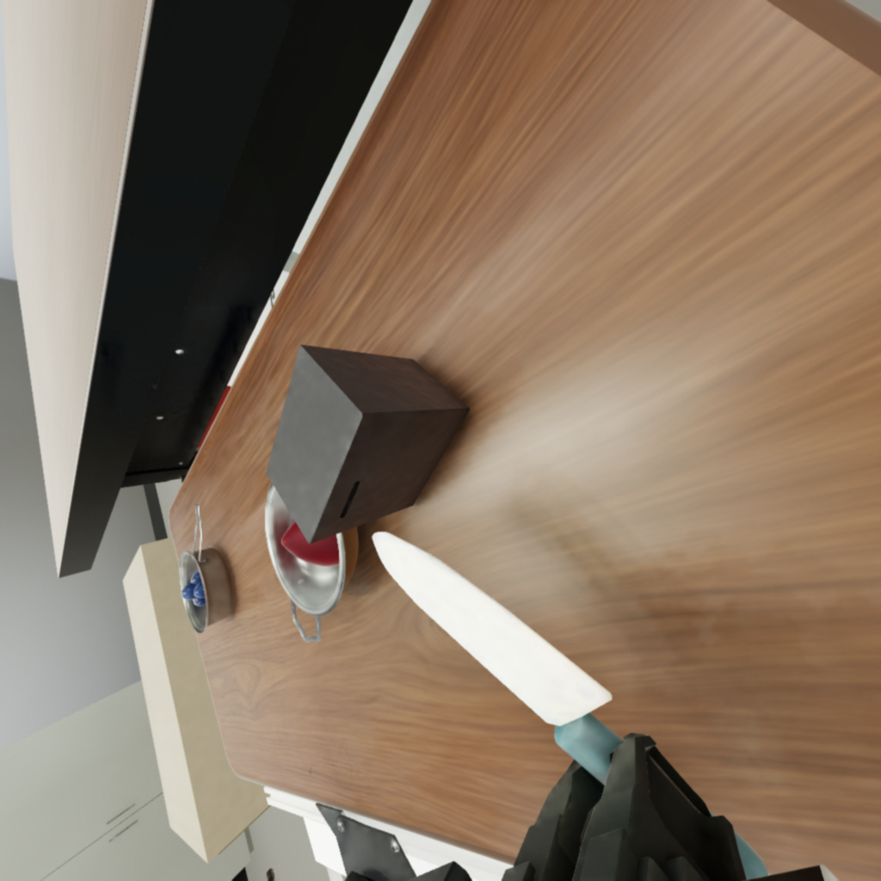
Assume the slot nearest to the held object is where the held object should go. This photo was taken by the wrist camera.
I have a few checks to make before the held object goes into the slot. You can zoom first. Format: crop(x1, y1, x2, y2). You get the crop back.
crop(140, 380, 610, 850)
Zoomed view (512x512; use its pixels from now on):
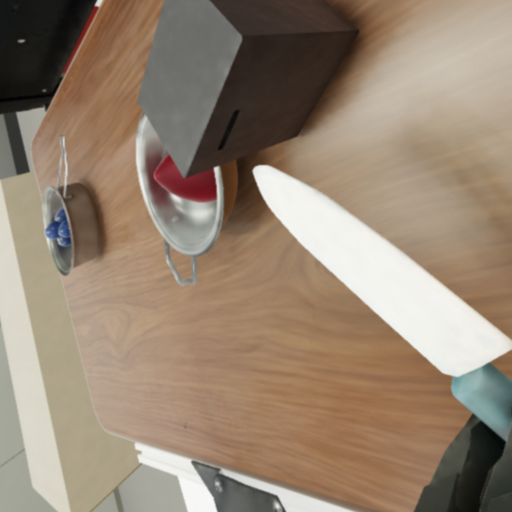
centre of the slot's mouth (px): (228, 130)
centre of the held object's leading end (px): (254, 167)
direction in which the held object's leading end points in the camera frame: [-0.78, -0.59, 0.21]
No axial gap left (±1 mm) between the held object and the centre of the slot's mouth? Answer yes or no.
no
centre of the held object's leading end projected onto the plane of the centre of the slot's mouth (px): (215, 114)
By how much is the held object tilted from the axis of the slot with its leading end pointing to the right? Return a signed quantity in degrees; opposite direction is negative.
-12
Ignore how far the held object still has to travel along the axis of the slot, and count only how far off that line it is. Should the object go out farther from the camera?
Yes
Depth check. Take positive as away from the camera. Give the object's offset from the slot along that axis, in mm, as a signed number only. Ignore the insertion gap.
-16
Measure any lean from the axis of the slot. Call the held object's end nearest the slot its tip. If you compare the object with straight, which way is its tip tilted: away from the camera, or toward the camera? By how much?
Toward the camera, 10 degrees
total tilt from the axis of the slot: 15°
